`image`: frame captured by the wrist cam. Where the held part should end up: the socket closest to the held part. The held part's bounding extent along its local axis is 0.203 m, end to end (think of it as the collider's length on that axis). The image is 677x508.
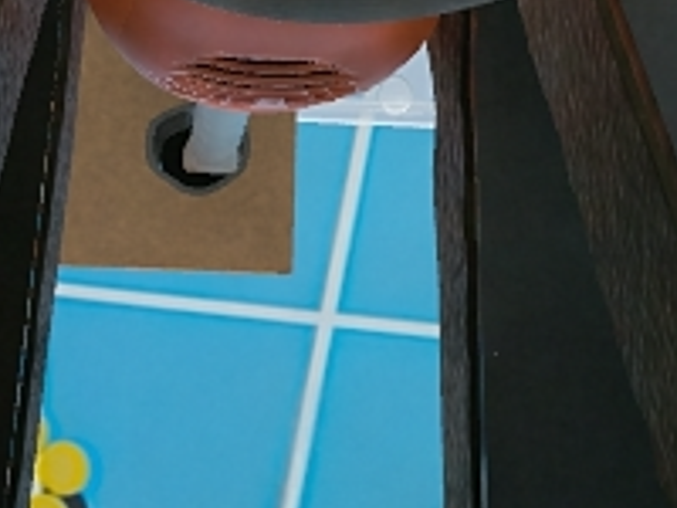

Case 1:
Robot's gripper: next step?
Tilt the held part's tail end 5 degrees toward the bottom of the picture, pivoting on its leading end. Move the held part 2.8 mm toward the top of the picture. Then push it straight in.
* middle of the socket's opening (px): (197, 145)
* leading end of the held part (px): (208, 169)
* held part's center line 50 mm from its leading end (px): (223, 95)
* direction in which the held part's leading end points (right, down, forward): [0.00, 0.21, 0.98]

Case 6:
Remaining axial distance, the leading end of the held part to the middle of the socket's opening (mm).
Can't tell exactly when looking along the axis: probably 0 to 11 mm. A side view would help.
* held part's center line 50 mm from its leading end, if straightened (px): (206, 146)
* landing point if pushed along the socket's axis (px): (208, 169)
